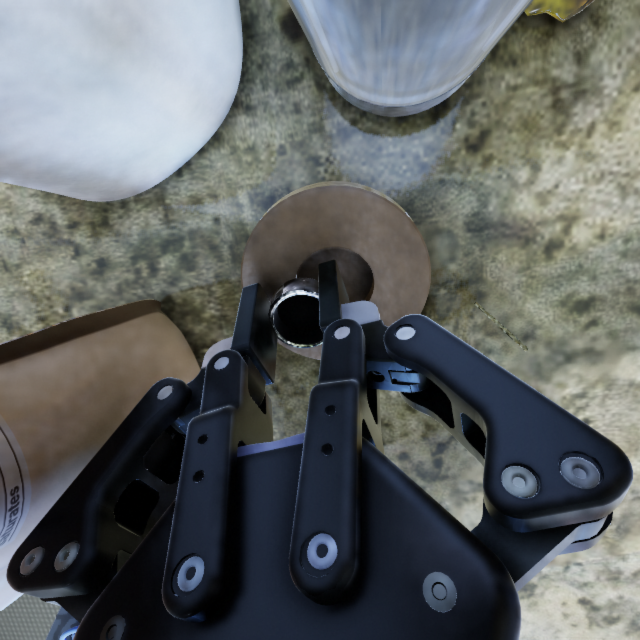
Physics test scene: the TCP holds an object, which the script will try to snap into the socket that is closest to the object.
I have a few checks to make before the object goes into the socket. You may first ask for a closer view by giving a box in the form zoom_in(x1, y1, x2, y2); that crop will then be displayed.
zoom_in(210, 160, 470, 420)
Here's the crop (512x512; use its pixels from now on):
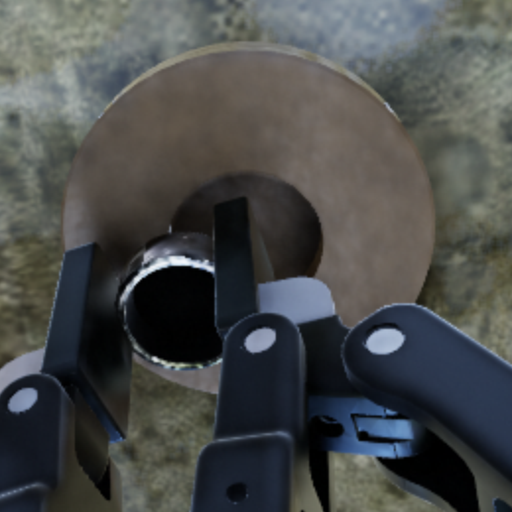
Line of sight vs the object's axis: 30°
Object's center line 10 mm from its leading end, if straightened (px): (180, 311)
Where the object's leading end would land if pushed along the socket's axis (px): (186, 283)
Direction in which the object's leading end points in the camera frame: [0.01, -0.54, 0.84]
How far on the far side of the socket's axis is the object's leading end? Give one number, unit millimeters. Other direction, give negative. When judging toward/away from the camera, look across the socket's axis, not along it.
11
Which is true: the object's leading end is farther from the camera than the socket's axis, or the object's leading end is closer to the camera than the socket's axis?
Farther
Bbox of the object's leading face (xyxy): [120, 230, 249, 342]
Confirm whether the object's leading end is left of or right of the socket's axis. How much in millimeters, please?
12 mm left
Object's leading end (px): (185, 289)
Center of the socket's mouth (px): (245, 246)
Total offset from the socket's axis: 16 mm
